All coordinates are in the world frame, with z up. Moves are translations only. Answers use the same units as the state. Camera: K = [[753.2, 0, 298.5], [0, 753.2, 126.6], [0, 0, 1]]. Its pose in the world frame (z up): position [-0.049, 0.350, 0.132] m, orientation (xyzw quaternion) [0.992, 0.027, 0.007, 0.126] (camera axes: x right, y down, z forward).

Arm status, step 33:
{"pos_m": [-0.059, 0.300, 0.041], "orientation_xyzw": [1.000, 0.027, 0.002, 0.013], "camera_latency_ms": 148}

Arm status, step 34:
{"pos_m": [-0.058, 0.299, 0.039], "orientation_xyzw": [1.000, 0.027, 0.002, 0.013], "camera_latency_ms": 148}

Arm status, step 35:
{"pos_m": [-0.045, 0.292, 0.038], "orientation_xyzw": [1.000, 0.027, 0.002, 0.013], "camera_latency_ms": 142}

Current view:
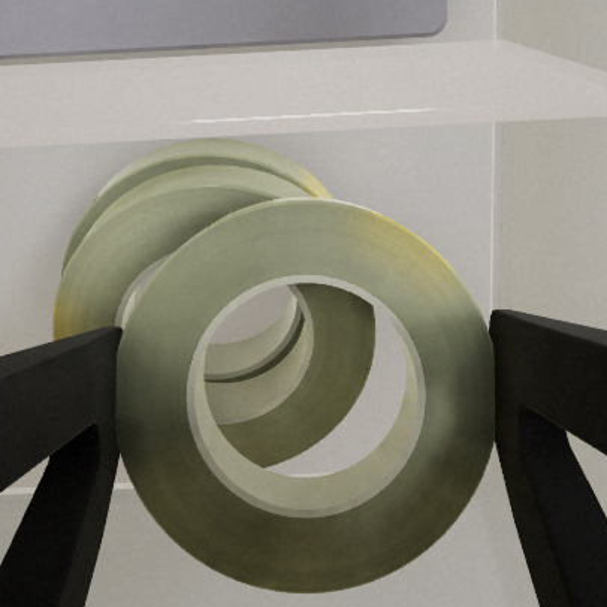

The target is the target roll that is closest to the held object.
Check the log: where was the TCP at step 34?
[-0.058, 0.299, 0.039]
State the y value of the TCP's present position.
0.292
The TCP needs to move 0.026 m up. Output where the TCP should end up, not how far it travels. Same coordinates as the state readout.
[-0.045, 0.292, 0.064]
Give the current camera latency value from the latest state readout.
142 ms
